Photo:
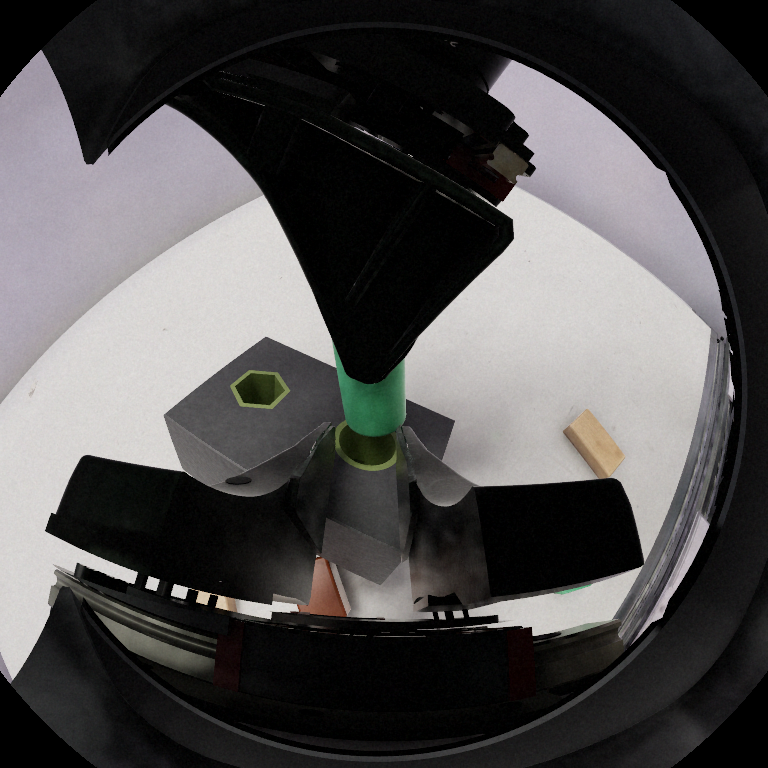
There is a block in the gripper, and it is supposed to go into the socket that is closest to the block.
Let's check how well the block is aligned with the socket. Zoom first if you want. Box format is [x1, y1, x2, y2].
[310, 380, 430, 500]
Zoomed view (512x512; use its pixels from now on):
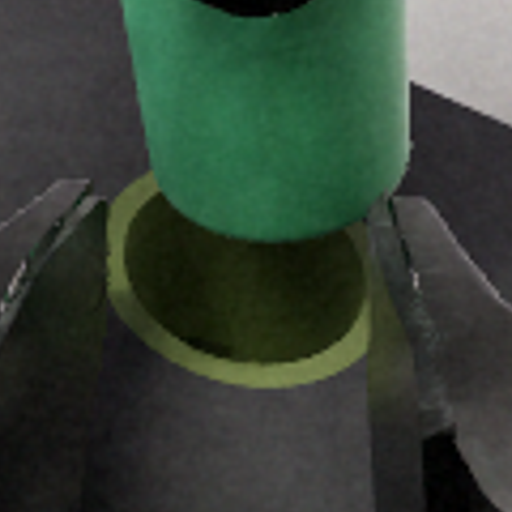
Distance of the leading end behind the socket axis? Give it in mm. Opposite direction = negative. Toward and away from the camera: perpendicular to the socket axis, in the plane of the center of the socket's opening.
1.5
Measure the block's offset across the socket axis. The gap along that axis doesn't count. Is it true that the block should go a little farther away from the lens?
No
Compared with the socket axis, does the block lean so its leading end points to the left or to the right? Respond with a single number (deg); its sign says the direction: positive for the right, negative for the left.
16
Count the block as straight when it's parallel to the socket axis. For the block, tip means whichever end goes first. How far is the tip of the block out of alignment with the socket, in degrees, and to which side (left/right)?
16 degrees, right
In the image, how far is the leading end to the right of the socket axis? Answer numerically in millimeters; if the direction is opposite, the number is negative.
0.1
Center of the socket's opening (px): [246, 264]
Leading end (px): [280, 156]
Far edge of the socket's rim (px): [272, 180]
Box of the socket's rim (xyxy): [123, 174, 366, 364]
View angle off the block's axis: 47°
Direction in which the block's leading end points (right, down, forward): [0.06, 0.79, 0.62]
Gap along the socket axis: 18.8 mm
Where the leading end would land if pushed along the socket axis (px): [249, 256]
